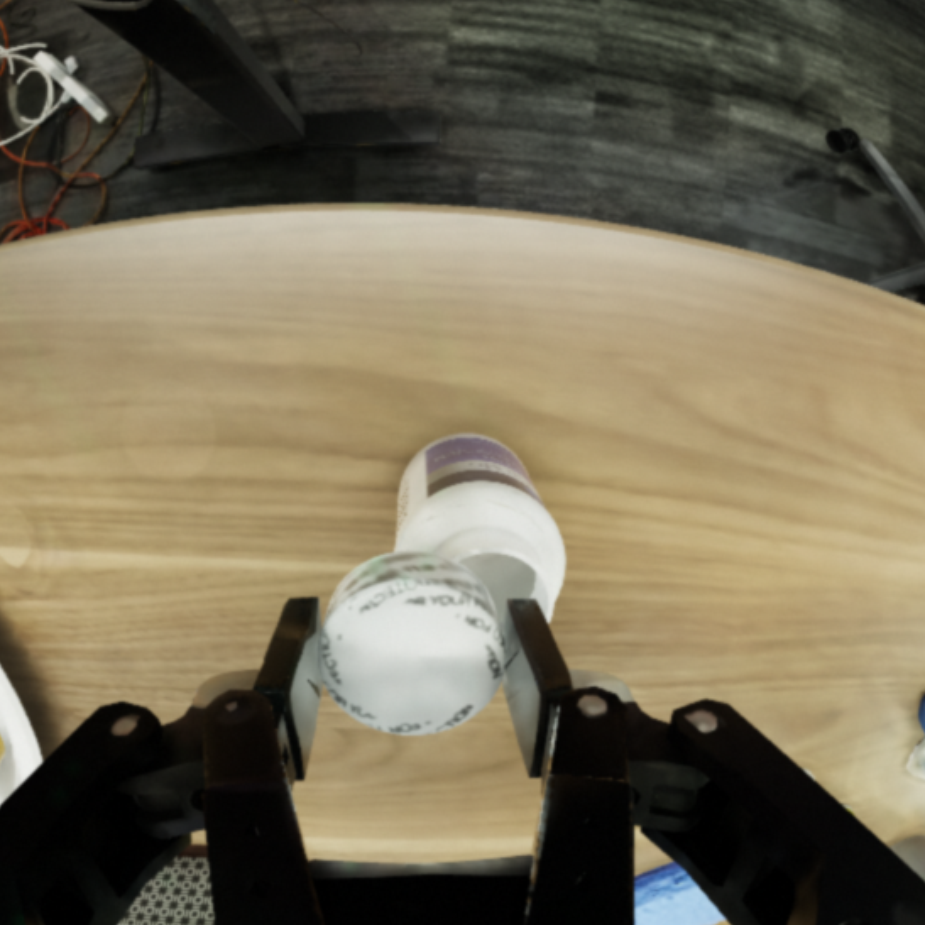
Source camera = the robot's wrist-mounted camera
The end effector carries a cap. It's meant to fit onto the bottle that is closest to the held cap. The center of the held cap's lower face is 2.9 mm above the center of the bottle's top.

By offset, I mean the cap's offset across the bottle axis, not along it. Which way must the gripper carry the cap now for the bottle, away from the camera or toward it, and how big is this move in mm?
Toward the camera, 0.7 mm.

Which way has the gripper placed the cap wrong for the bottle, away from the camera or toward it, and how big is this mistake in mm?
Away from the camera, 0.7 mm.

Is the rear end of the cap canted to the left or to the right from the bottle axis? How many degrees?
0°

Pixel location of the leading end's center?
x=411, y=624

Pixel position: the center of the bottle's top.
x=489, y=607

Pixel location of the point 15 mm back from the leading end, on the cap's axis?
x=412, y=661

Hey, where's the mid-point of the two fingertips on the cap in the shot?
x=410, y=629

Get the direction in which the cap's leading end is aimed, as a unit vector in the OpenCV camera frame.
[-0.10, -0.45, 0.89]

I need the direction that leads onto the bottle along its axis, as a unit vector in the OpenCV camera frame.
[-0.09, -0.45, 0.89]

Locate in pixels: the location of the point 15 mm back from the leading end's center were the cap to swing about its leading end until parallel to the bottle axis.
x=411, y=661

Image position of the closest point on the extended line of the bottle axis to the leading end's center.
x=490, y=614

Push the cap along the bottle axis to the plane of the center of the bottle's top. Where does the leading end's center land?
x=411, y=618
